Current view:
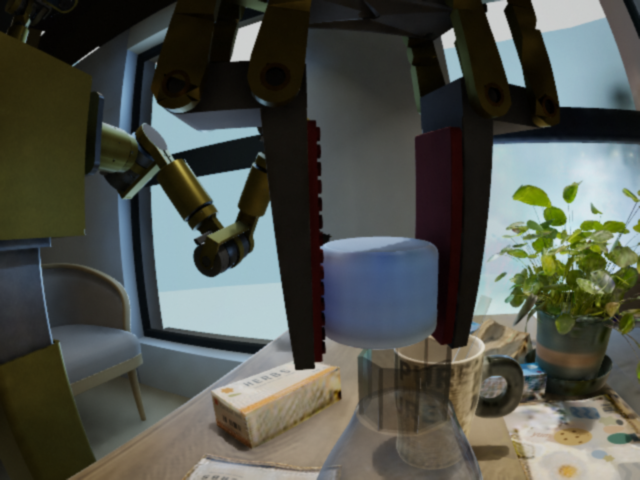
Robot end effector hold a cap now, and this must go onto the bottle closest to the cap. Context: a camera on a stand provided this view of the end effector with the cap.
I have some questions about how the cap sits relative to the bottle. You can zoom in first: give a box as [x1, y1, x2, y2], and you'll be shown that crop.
[290, 160, 550, 420]
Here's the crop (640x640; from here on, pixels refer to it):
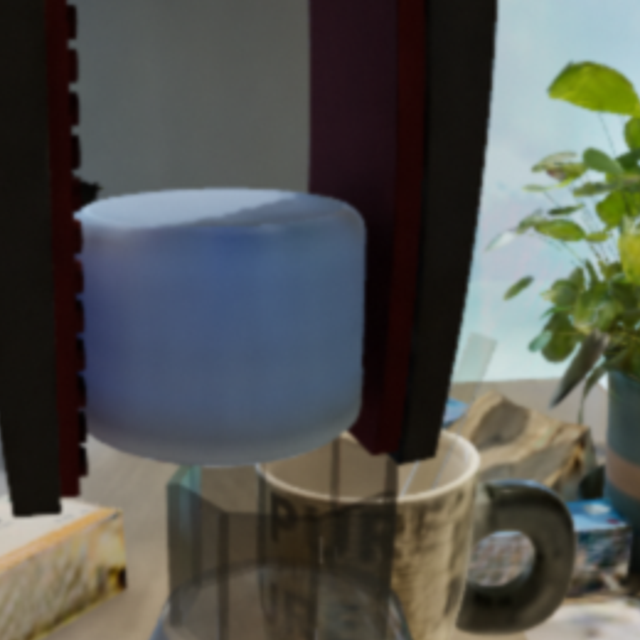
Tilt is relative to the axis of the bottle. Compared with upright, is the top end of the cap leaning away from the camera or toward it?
toward
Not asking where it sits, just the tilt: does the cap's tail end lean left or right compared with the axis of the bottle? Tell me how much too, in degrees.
2° right
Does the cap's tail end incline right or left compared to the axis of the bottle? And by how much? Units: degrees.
2° right
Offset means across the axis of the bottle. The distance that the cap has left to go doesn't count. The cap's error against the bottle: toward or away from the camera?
Away
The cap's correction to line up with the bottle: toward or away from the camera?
Toward
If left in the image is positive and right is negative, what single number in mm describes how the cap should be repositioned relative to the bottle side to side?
-8 mm
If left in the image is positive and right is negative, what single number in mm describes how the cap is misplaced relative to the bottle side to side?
+8 mm
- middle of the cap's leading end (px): (215, 407)
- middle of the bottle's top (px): (286, 472)
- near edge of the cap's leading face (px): (207, 472)
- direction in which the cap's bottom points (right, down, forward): [0.03, 0.99, 0.13]
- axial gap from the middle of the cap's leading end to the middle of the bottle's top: 7 mm
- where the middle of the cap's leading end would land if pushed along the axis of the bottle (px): (216, 469)
